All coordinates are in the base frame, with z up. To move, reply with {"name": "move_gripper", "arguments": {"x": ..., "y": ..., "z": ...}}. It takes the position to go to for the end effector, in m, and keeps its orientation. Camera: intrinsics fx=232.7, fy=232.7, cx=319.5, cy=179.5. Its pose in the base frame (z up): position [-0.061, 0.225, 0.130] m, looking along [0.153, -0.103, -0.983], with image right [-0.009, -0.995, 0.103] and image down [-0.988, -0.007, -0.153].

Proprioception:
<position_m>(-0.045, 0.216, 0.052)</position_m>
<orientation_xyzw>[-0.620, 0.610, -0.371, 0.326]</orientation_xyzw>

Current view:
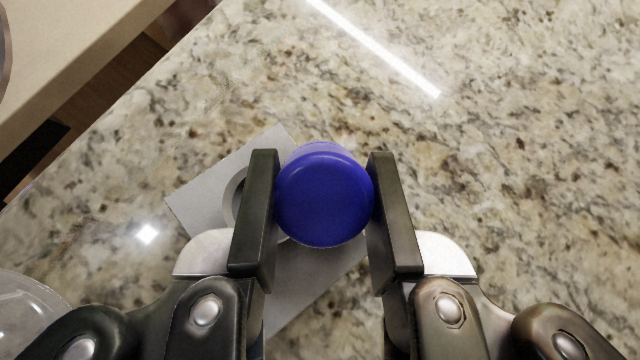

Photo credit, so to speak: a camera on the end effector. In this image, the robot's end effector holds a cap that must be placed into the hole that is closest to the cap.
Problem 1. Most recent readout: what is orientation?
[-0.620, 0.610, -0.371, 0.326]
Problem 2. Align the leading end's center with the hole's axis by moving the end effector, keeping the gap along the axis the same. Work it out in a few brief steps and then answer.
Now at (-0.045, 0.216, 0.052)
Move by (-0.007, 0.021, 0.000)
x: -0.045 - 0.007 = -0.052
y: 0.216 + 0.021 = 0.237
z: 0.052 + 0.000 = 0.052
Final answer: {"name": "move_gripper", "arguments": {"x": -0.052, "y": 0.237, "z": 0.052}}
